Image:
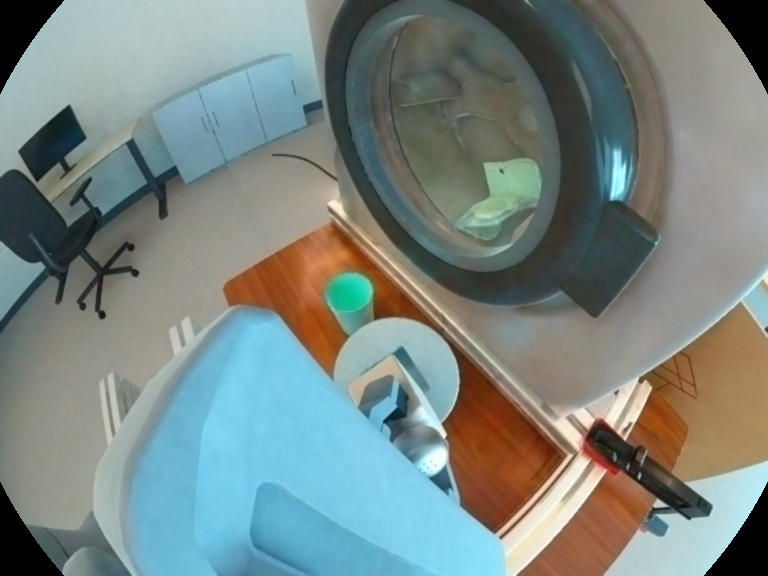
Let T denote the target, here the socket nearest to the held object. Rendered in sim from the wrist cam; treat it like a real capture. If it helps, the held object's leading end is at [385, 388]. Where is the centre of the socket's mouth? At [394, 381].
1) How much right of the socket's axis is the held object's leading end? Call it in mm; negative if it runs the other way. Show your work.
Leading end at [385, 388], socket at [394, 381]
Gap along the axis ≈ 27.3 mm
Pushed straight in, it lands at [391, 382]
Its miss has a component of 2.2 px left
Scale that way ≈ 1.34 px/mm
Offset = 2.2 / 1.34 = 1.6 mm
Final answer: -1.6
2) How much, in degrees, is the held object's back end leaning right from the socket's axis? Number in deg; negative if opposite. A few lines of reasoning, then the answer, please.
Leading end at [385, 388]
50 mm back along its center line: [408, 432]
If it were straight, that would be at [366, 405]
The difference has a component of 39.8 px right
At about 1.99 px/mm, that's 39.8 / 1.99 = 20.0 mm
Its back end leans asin(20.0 / 50) = 24° that way, so its leading end points left
Final answer: 24
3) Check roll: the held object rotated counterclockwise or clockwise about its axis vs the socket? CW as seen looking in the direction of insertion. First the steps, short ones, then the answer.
Across its leading end, its midline runs from [363, 404] to [407, 371]
Matched to the socket, that would run from [362, 403] to [407, 372]
So it's rolled about 2° counterclockwise
Final answer: Counterclockwise
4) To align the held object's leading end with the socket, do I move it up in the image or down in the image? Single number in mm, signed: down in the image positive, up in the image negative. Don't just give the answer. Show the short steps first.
Leading end at [385, 388], socket at [394, 381]
Gap along the axis ≈ 27.3 mm
Pushed straight in, it lands at [391, 382]
Its miss has a component of 1.0 px down in the image
Scale that way ≈ 1.31 px/mm
Offset = 1.0 / 1.31 = 0.8 mm
Final answer: -0.8
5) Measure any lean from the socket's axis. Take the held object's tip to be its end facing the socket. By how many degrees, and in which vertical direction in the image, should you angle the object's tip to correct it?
18° down
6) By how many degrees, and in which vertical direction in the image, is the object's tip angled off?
18° up
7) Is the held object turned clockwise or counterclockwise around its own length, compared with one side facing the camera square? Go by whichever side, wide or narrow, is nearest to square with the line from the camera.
Counterclockwise
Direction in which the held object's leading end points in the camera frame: [-0.23, -0.16, 0.96]
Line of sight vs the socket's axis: 12°
